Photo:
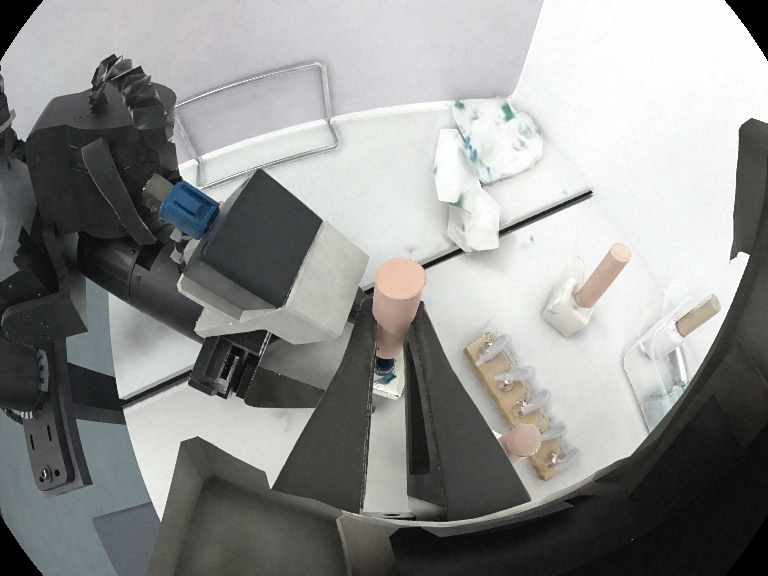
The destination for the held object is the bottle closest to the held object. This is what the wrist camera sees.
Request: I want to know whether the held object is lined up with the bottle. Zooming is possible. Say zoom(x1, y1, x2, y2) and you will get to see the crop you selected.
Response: zoom(340, 300, 440, 400)
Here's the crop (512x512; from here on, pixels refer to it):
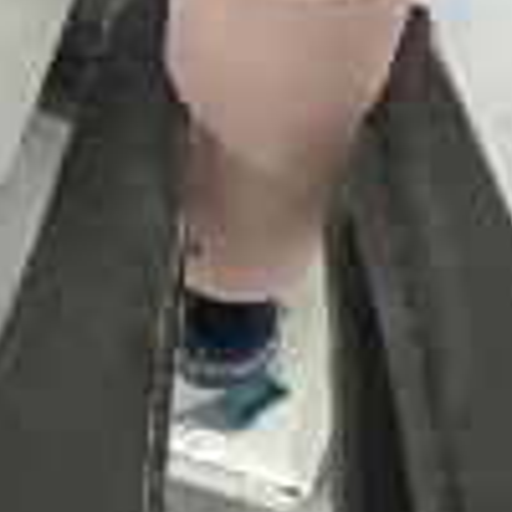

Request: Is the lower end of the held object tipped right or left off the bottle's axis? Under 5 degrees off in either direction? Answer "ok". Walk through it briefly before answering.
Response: Lower end at [227, 285]
50 mm back along its center line: [263, 116]
If it were straight, that would be at [256, 144]
The difference has a component of 7.0 px right
At about 14.09 px/mm, that's 7.0 / 14.09 = 0.5 mm
Its top leans asin(0.5 / 50) = 1° that way, so its lower end points left
Answer: ok

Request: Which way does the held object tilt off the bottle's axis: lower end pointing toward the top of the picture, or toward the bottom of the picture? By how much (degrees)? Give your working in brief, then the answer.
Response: Lower end at [227, 285]
50 mm back along its center line: [263, 116]
If it were straight, that would be at [256, 144]
The difference has a component of 28.0 px toward the top of the picture
At about 13.46 px/mm, that's 28.0 / 13.46 = 2.1 mm
Its top leans asin(2.1 / 50) = 2° that way, so its lower end points toward the bottom of the picture
Answer: down, 2 degrees

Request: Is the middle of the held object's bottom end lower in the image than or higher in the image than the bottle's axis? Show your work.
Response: Lower end at [227, 285], bottle at [224, 309]
Gap along the axis ≈ 2.0 mm
Pushed straight in, it lands at [226, 289]
Its miss has a component of 19.9 px toward the top of the picture
Scale that way ≈ 9.56 px/mm
Offset = 19.9 / 9.56 = 2.1 mm
Answer: higher

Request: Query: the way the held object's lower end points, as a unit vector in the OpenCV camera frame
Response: [-0.05, 0.45, 0.89]

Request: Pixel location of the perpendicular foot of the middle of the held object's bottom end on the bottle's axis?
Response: [225, 305]
